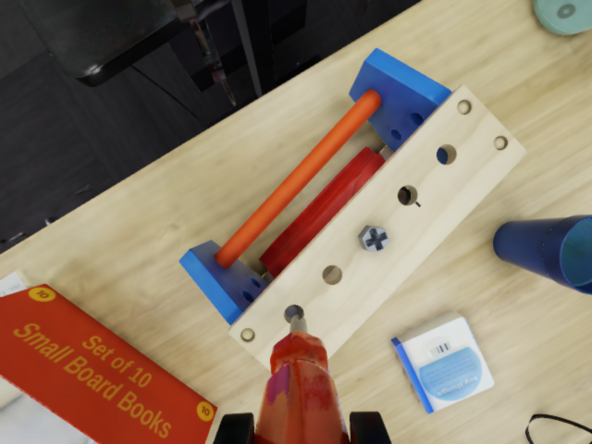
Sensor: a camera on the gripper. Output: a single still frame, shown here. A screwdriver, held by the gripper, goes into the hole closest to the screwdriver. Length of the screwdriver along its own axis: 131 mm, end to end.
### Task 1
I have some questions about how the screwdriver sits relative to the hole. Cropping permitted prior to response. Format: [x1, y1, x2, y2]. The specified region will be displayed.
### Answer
[250, 280, 350, 380]
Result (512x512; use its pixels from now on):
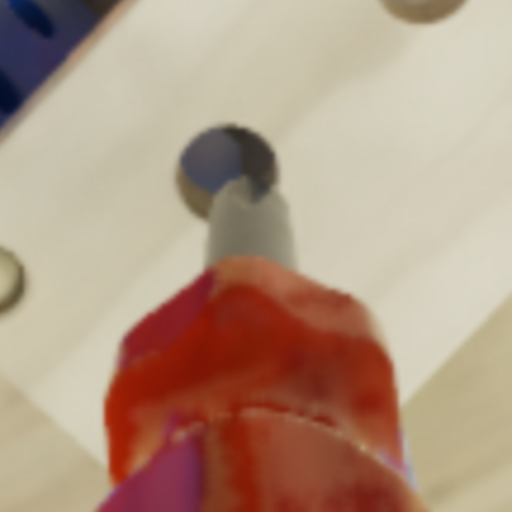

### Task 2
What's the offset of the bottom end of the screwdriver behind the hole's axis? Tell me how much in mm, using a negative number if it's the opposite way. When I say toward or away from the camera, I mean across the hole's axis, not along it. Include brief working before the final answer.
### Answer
Leading end at (249, 191), hole at (228, 175)
Gap along the axis ≈ 17.6 mm
Pushed straight in, it lands at (244, 133)
Its miss has a component of 40.3 px toward the viewer
Scale that way ≈ 6.77 px/mm
Offset = 40.3 / 6.77 = 6.0 mm
Final answer: -6.0

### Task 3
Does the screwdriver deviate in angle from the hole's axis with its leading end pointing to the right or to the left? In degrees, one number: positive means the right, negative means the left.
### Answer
1

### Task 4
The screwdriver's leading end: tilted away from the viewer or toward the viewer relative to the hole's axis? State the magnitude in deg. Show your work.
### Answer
Leading end at (249, 191)
50 mm back along its center line: (254, 387)
If it were straight, that would be at (271, 458)
The difference has a component of 68.8 px toward the viewer
At about 10.95 px/mm, that's 68.8 / 10.95 = 6.3 mm
Its tail end leans asin(6.3 / 50) = 7° that way, so its leading end points away from the viewer
Final answer: Away, 7 deg

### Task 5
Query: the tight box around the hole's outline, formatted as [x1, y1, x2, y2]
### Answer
[176, 125, 278, 224]

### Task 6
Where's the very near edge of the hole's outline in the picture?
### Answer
(224, 125)

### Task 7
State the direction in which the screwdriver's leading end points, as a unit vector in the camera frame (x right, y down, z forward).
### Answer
[0.00, 0.06, 1.00]

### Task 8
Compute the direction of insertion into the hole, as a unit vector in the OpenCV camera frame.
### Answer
[-0.03, -0.06, 1.00]
